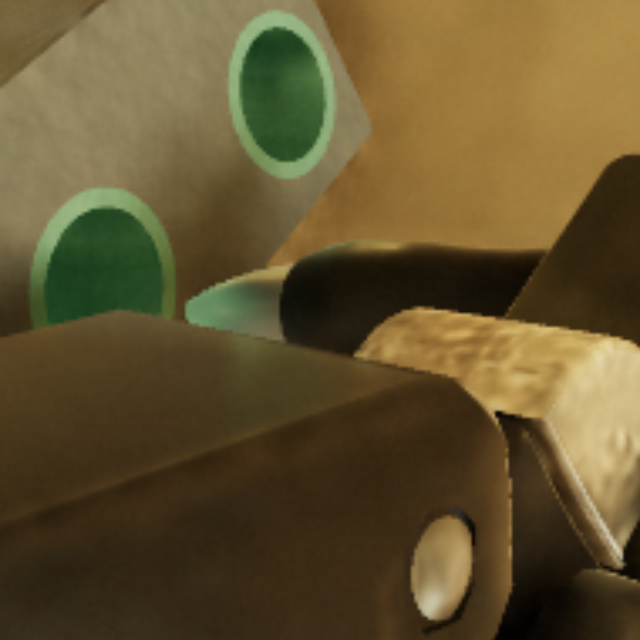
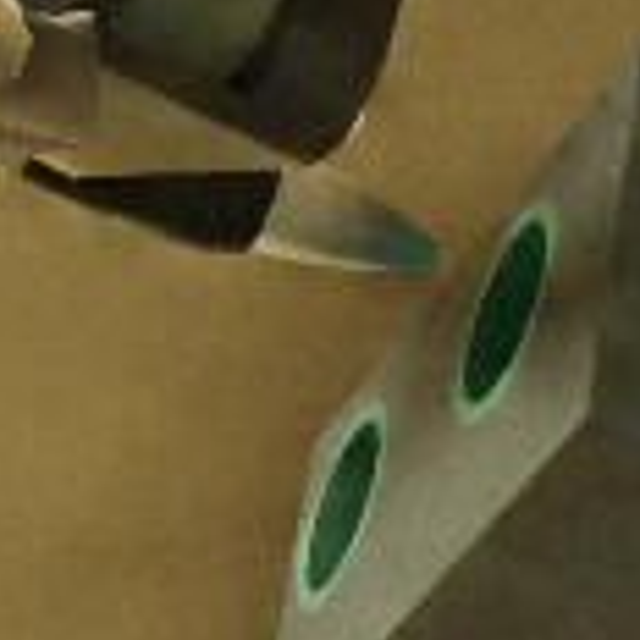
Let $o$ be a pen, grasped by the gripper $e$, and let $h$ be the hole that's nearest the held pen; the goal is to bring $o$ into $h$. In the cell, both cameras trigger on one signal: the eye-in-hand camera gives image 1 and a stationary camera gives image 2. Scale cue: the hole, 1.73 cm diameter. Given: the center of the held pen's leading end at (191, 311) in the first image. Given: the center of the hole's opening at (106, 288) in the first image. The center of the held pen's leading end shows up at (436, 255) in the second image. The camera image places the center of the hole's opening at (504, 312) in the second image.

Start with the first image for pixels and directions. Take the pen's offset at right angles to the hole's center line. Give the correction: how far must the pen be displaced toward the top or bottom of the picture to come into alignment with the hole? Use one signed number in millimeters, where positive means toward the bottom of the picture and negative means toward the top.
-2.3 mm

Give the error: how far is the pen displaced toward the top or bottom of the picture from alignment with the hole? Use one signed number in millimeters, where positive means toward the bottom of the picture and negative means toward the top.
+2.3 mm

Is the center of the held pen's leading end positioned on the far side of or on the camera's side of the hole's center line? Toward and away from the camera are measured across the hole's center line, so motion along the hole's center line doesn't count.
Far side
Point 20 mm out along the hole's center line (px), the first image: (247, 288)
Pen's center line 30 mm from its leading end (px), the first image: (423, 309)
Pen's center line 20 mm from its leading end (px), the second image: (229, 186)
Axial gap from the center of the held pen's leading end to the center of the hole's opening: 5.8 mm
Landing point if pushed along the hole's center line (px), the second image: (496, 276)
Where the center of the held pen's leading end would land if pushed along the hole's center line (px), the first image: (152, 310)

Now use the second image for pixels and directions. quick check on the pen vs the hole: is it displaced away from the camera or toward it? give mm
away from the camera, 6.9 mm
